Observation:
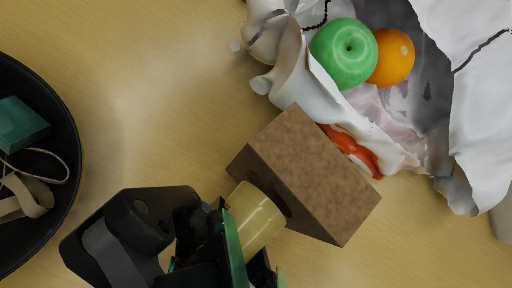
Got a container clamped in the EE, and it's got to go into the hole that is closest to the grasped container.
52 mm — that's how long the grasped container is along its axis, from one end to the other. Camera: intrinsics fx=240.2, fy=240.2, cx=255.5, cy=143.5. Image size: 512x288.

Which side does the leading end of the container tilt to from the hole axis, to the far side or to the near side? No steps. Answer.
far side
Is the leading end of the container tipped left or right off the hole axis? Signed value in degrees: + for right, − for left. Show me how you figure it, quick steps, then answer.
Leading end at (263,202)
20 mm back along its center line: (244,222)
If it were straight, that would be at (243,222)
The difference has a component of 0.9 px right
At about 1.41 px/mm, that's 0.9 / 1.41 = 0.6 mm
Its back end leans asin(0.6 / 20) = 2° that way, so its leading end points left
=> -2
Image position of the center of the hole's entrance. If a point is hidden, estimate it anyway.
(267,193)
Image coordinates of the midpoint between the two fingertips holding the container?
(232,227)
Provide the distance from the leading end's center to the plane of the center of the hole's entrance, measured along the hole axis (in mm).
8.0 mm
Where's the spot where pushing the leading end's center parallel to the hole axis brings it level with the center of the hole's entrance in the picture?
(270,195)
